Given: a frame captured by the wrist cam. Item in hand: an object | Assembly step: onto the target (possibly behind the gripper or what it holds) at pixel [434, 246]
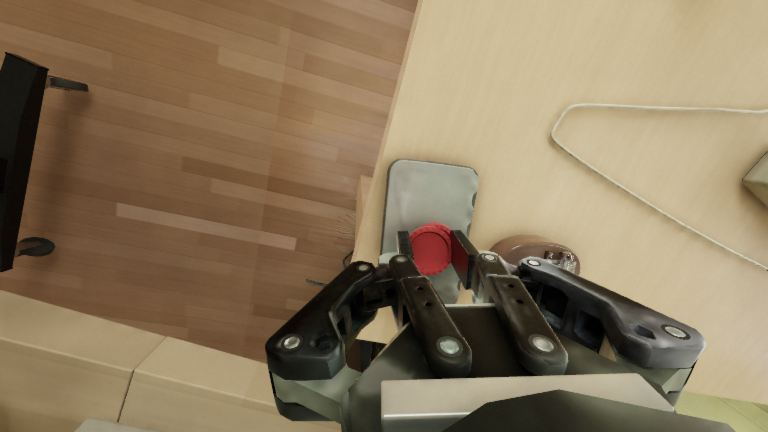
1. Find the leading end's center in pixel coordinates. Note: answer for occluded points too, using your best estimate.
(427, 249)

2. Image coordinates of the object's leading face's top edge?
(427, 226)

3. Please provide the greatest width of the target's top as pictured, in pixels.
46 px

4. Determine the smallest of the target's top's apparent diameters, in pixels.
41 px

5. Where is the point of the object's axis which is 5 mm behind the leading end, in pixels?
(428, 251)

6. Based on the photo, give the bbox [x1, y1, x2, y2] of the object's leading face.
[403, 226, 451, 272]

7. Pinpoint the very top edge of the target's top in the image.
(436, 224)

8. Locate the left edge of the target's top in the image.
(412, 247)

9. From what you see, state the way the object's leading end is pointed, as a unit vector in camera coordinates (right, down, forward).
[0.00, -0.05, 1.00]

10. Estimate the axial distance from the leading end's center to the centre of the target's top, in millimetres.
5.5 mm

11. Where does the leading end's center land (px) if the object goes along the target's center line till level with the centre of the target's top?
(425, 246)

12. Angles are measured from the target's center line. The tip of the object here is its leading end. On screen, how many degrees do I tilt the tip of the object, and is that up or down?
11.9°, up

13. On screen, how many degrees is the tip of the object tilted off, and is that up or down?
11.9°, down

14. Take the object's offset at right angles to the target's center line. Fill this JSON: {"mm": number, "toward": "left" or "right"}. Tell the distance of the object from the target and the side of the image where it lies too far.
{"mm": 6.7, "toward": "left"}
